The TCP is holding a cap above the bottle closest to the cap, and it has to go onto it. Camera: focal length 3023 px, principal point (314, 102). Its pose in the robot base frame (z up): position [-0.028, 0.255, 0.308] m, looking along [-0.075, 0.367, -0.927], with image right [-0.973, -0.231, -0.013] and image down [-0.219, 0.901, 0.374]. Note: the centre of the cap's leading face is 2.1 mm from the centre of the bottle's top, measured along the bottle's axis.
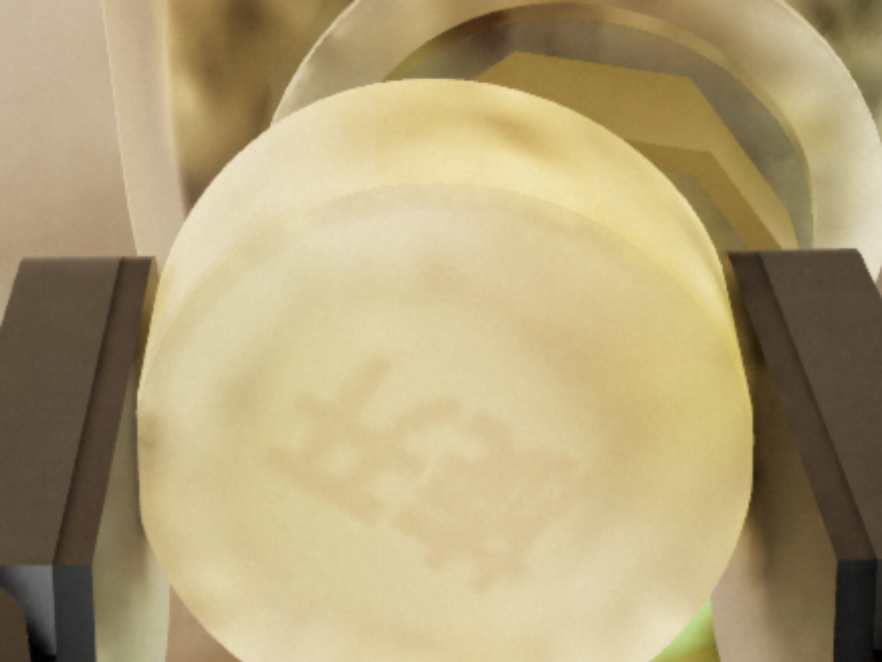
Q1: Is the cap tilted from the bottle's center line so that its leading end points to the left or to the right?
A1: Left
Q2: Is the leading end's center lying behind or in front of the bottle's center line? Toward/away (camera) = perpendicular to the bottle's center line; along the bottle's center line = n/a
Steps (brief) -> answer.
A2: Leading end at (439, 343), bottle at (576, 340)
Gap along the axis ≈ 2.1 mm
Pushed straight on, it lands at (438, 325)
Its miss has a component of 28.2 px toward the viewer
Scale that way ≈ 17.2 px/mm
Offset = 28.2 / 17.2 = 1.6 mm
=> In front
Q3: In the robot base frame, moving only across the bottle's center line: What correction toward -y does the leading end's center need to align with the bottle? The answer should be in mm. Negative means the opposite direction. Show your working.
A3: Move to the right ≈ 7.1 mm, along [-0.94, -0.34, 0.00]
Move away from the viewer ≈ 1.6 mm, along [-0.34, 0.94, 0.00]
y: 7.1 × -0.34 + 1.6 × 0.94 = -0.9 mm
=> +0.9
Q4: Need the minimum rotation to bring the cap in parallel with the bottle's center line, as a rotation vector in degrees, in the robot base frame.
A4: [-4, 1, 0]
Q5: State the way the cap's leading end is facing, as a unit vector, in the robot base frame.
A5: [0.01, 0.07, -1.00]
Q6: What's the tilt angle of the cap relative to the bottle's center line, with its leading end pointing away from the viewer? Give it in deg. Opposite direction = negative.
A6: +4
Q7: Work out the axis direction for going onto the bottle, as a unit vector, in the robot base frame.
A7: [0.00, 0.00, -1.00]
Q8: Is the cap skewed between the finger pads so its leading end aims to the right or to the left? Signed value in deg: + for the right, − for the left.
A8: -1
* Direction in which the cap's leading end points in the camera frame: [-0.01, -0.31, 0.95]
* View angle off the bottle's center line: 27°
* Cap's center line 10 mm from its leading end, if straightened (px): (445, 435)
